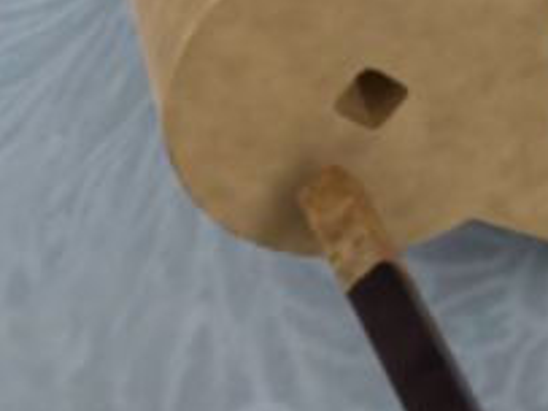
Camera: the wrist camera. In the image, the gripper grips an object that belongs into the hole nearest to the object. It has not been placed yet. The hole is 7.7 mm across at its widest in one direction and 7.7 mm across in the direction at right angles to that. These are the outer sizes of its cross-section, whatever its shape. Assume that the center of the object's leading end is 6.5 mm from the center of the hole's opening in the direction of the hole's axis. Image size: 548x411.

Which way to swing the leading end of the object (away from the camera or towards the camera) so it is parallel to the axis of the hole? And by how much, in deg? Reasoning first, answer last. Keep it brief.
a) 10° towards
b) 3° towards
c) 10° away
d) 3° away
If it were straight, the object would be seen about 40° from end-on
It's seen about 37° from end-on
Its back end leans 40 - 37 = 3° towards the camera, so its leading end points away from the camera
So: b
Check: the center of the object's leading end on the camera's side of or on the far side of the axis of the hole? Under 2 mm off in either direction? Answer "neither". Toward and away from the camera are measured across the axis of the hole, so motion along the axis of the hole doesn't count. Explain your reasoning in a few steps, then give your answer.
Leading end at [328, 189], hole at [371, 99]
Gap along the axis ≈ 6.5 mm
Pushed straight in, it lands at [318, 157]
Its miss has a component of 37.1 px away from the camera
Scale that way ≈ 6.18 px/mm
Offset = 37.1 / 6.18 = 6.0 mm
So: far side
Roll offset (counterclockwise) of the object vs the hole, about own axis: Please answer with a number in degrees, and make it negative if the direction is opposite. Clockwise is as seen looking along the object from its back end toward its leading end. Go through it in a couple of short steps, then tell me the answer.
Across its leading end, its midline runs from [308, 208] to [349, 170]
Matched to the hole, that would run from [312, 210] to [345, 168]
So it's rolled about 12° clockwise
So: -12
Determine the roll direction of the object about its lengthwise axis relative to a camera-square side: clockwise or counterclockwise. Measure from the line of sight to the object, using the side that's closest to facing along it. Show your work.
Across its leading end, its midline runs from [308, 208] to [349, 170]
Square to the camera, that would run from [303, 202] to [353, 176]
So it's rolled about 18° counterclockwise
So: counterclockwise
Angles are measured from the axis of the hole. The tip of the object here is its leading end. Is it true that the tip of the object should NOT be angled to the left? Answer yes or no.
yes
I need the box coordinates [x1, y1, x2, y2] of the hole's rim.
[328, 64, 413, 133]
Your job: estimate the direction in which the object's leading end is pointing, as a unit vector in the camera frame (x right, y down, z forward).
[-0.31, -0.49, 0.82]
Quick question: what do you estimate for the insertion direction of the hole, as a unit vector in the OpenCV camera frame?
[-0.24, -0.57, 0.78]
